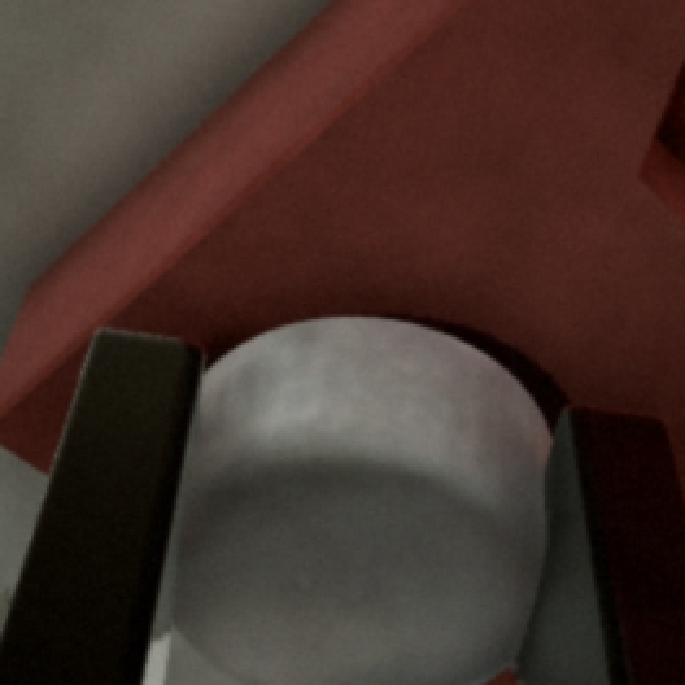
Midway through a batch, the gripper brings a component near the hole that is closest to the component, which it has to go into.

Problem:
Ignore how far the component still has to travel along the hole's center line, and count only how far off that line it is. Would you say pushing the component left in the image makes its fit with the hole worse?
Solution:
Yes
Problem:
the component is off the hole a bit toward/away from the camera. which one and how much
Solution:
toward, 4.3 mm
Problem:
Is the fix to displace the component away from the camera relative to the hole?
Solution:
Yes
